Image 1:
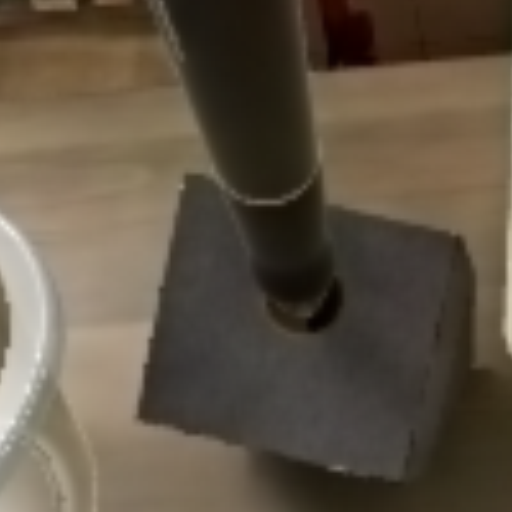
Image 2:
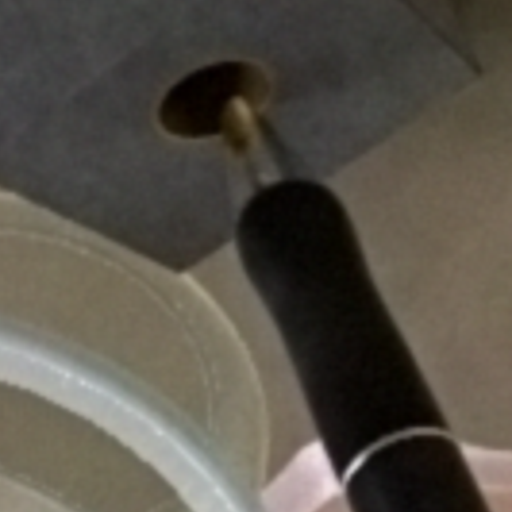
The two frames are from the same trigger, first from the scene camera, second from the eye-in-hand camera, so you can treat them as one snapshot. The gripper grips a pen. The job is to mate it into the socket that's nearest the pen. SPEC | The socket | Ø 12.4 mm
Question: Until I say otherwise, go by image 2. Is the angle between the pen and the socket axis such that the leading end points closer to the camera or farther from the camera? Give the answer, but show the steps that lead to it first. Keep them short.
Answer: If it were straight, the pen would be seen about 56° from end-on
It's seen about 41° from end-on
Its back end leans 56 - 41 = 15° closer to the camera, so its leading end points farther from the camera
Answer: farther
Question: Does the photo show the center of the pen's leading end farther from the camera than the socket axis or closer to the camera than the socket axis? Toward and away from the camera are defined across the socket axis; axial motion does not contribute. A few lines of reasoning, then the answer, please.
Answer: Image 2: leading end at (234, 106), socket at (214, 100)
Image 1: leading end at (305, 310), socket at (303, 294)
Let g be the gap along the axis, d the offset away from image 2's camera, and s the offset to the right in image 2
s ≈ 1.7 mm
In image 2 it looks 1.4 mm out along the axis: 0.83 g + 0.56 d = 1.4
In image 1 it looks 2.0 mm across the axis (down is positive): 0.99 d + 0.11 s = 2.0
Solving: g = 0.5 mm, d = 1.8 mm
Answer: farther
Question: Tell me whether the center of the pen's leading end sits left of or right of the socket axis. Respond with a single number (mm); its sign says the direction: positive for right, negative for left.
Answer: +1.7
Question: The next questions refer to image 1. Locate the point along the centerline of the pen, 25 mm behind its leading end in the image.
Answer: (290, 251)
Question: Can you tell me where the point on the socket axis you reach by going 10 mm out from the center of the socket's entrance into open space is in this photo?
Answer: (287, 286)
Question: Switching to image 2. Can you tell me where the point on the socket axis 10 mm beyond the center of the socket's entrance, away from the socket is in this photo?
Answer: (245, 175)
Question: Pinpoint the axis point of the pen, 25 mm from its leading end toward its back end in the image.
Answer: (306, 263)
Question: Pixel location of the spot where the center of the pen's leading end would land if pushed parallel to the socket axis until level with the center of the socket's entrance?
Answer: (233, 103)
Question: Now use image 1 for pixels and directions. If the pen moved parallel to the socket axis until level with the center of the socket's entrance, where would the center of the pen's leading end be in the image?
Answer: (305, 310)
